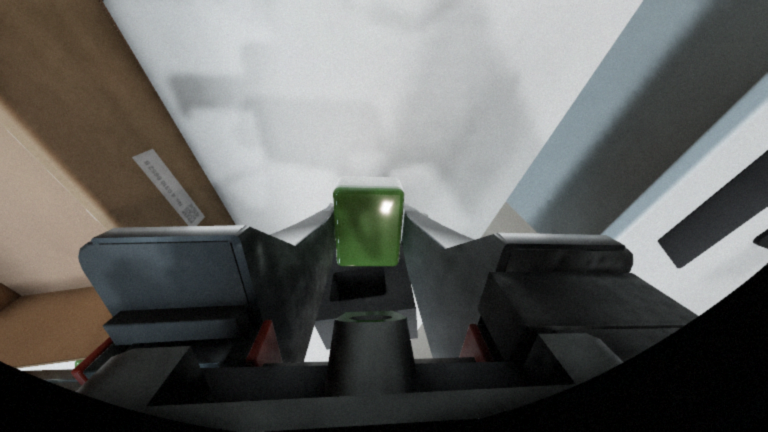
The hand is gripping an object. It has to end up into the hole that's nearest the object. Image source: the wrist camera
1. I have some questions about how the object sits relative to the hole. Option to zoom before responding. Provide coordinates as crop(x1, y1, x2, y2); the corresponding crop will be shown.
crop(290, 140, 460, 310)
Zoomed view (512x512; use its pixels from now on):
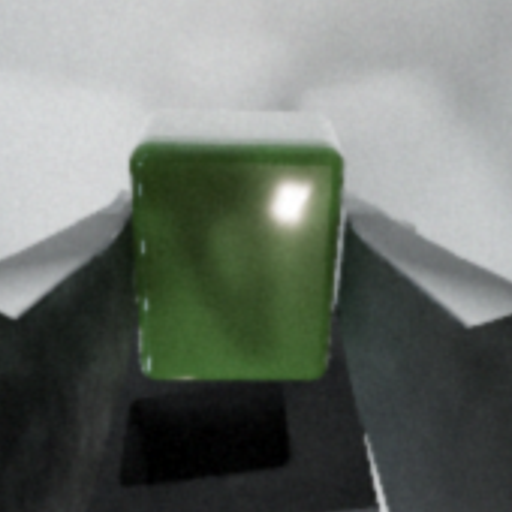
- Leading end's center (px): (235, 349)
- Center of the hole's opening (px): (205, 430)
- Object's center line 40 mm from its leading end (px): (238, 150)
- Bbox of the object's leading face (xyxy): [143, 318, 324, 385]
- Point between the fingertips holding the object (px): (236, 239)
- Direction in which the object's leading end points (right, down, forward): [-0.04, 0.90, 0.43]
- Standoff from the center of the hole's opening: 21.6 mm
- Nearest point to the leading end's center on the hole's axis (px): (185, 356)
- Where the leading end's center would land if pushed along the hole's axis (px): (251, 424)

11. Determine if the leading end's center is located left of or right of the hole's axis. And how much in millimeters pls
Right, 9.4 mm

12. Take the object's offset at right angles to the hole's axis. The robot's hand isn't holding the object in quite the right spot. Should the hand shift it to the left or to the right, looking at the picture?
It should shift it to the left.

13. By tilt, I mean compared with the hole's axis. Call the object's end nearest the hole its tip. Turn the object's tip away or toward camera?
away

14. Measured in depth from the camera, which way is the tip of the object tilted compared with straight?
Toward the camera

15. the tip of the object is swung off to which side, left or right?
left

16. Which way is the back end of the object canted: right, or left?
It's canted right.

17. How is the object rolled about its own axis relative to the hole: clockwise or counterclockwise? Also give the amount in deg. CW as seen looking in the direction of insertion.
Clockwise, 1°

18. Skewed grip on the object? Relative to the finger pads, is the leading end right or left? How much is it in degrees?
Left, 1°

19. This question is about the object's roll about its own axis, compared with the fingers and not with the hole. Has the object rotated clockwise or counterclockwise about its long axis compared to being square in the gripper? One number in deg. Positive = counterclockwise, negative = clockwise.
-1
